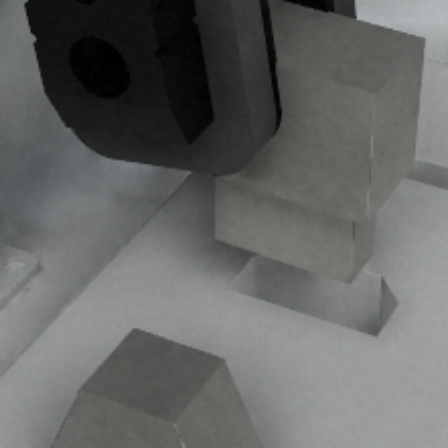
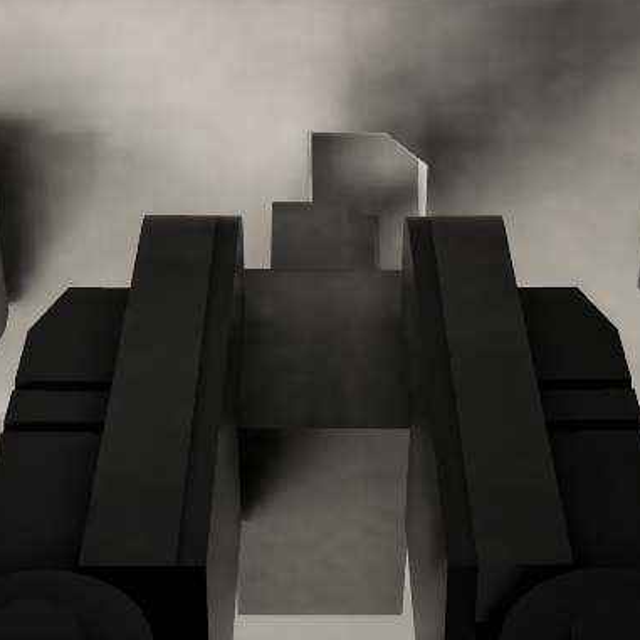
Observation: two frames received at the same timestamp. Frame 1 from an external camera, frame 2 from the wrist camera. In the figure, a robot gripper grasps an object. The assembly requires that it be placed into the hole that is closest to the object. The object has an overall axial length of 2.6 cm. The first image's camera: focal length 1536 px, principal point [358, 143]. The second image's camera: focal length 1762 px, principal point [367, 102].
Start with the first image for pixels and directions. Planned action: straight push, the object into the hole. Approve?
Not yet. Shift the object 0.0026 m right and 0.0031 m to the far side. Then push it straight in.
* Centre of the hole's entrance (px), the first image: [319, 285]
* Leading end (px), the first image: [298, 241]
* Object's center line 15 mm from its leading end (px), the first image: [303, 127]
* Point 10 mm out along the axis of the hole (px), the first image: [322, 216]
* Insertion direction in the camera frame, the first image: [-0.04, 0.83, 0.56]
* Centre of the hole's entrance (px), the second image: [367, 216]
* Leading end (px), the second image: [321, 276]
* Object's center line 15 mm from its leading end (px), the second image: [322, 413]
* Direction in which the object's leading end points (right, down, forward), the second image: [-0.02, -0.62, 0.79]
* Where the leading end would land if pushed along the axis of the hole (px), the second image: [322, 207]
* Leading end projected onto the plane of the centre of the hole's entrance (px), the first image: [296, 302]
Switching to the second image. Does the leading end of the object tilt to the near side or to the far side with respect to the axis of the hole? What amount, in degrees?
1° to the near side
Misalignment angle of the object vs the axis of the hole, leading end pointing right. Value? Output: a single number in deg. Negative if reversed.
0
